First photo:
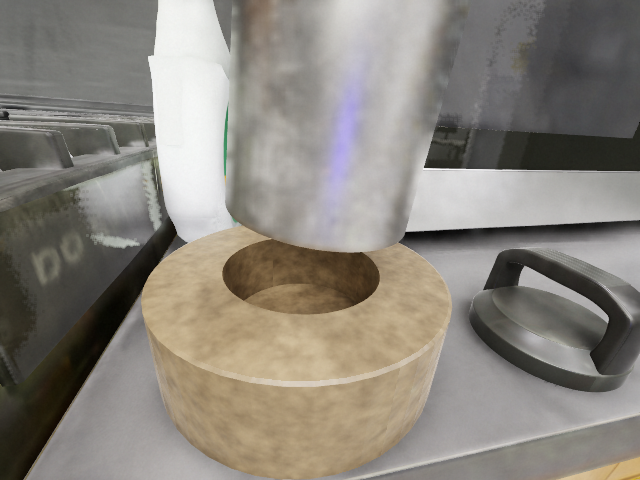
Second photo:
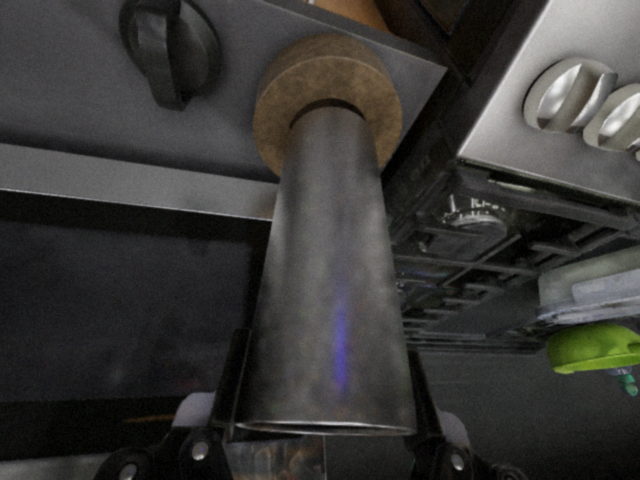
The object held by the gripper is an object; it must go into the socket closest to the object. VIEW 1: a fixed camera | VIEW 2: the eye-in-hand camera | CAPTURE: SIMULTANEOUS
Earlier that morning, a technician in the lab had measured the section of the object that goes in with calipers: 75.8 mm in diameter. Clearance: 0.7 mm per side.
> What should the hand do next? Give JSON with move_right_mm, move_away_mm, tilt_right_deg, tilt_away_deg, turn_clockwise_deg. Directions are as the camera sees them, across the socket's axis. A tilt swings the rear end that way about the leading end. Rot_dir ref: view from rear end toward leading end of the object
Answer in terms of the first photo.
{"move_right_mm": -5.2, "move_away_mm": 8.8, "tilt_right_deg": -6, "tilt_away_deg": 0, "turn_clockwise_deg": 0}
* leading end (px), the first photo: (316, 215)
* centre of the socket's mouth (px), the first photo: (302, 266)
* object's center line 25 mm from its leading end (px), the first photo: (326, 156)
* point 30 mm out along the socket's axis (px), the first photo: (304, 208)
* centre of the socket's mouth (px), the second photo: (328, 138)
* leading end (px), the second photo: (330, 149)
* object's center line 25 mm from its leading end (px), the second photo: (330, 167)
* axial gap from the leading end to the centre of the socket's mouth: 30 mm
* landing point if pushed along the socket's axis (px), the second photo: (327, 128)
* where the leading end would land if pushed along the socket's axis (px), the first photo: (313, 275)
